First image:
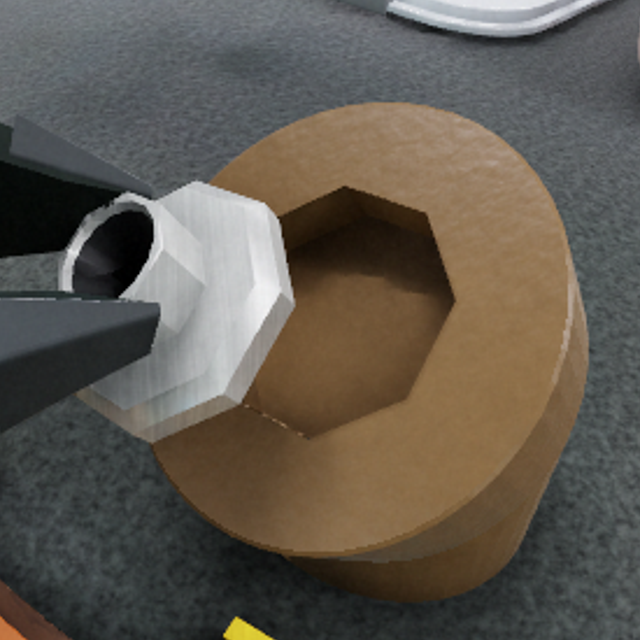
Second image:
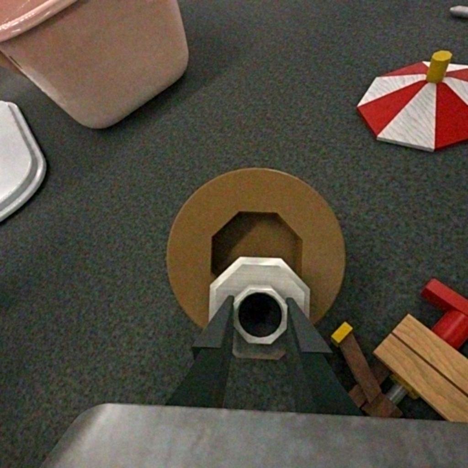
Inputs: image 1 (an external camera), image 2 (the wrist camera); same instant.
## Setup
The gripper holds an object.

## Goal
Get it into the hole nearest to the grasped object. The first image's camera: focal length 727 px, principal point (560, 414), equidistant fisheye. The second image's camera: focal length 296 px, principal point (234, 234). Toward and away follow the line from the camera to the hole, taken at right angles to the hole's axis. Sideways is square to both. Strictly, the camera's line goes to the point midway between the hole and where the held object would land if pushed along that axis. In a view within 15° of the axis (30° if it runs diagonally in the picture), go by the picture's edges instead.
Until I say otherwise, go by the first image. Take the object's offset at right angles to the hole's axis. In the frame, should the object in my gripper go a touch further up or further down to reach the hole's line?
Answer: up
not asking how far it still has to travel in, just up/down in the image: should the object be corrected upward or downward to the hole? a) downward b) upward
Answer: b
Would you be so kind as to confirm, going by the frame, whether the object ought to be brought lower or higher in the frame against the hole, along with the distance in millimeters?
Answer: Higher, 17 mm
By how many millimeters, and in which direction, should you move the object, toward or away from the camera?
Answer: 13 mm toward the camera
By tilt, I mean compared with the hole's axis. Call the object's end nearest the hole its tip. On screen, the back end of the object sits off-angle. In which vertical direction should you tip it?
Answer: Down
